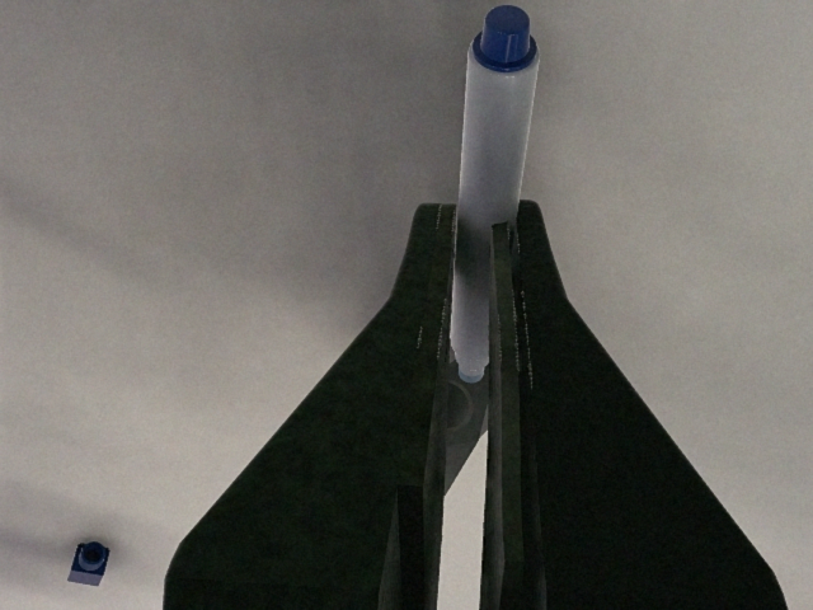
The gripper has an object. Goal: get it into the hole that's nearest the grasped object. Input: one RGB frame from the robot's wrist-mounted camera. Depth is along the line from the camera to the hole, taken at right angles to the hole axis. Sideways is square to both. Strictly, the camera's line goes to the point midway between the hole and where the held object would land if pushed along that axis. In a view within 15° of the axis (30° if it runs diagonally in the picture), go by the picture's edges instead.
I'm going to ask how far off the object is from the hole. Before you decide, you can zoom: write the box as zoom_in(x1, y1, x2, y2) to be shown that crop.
zoom_in(340, 280, 530, 470)
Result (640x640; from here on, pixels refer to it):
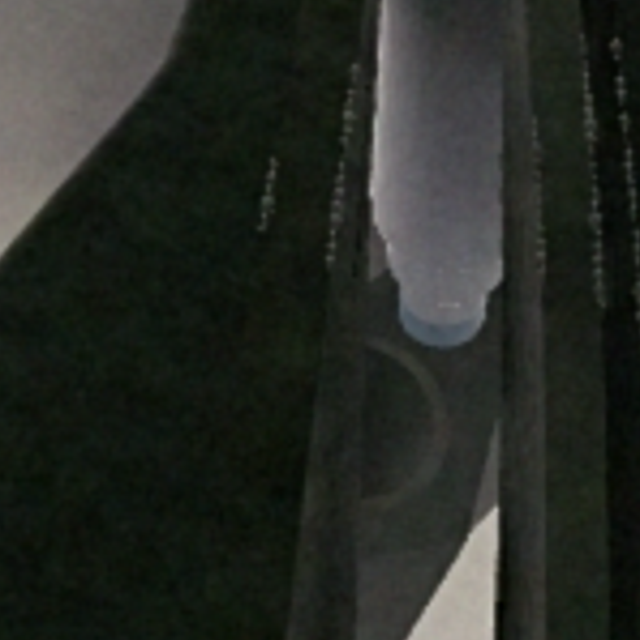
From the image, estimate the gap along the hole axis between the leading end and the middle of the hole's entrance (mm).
7.6 mm
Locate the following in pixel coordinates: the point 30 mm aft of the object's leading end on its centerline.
(467, 65)
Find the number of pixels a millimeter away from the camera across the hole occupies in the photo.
14.3
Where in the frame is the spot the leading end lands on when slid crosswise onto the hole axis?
(377, 365)
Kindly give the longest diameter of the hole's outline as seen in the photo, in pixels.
172 px
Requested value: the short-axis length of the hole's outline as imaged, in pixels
151 px
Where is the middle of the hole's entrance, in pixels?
(351, 419)
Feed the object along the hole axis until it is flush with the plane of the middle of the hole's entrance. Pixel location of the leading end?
(410, 396)
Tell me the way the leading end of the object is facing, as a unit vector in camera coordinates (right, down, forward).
[0.01, 0.55, 0.83]
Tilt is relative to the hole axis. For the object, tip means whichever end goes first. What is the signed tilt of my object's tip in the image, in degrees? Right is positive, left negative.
10°
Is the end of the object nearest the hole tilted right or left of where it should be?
right
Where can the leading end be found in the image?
(438, 342)
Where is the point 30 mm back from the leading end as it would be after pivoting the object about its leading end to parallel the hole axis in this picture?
(569, 87)
